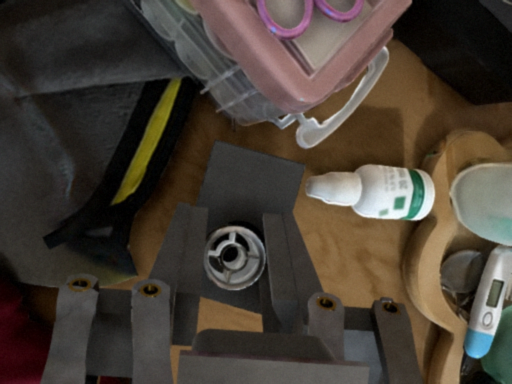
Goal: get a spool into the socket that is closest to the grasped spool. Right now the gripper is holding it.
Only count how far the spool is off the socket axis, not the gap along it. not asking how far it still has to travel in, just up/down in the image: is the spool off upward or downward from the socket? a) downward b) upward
a
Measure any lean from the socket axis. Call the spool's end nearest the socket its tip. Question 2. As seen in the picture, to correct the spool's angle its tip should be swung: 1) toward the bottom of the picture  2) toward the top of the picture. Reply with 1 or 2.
2
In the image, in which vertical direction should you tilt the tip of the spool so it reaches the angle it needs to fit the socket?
Up
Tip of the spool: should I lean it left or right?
Right.
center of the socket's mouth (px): [238, 248]
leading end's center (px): [228, 252]
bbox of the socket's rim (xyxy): [210, 220, 266, 276]
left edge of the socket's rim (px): [210, 248]
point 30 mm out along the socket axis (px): [231, 256]
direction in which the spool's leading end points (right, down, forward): [-0.12, 0.06, 0.99]
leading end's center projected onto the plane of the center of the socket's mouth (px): [229, 251]
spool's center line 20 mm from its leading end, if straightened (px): [222, 257]
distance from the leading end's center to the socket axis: 4.3 mm
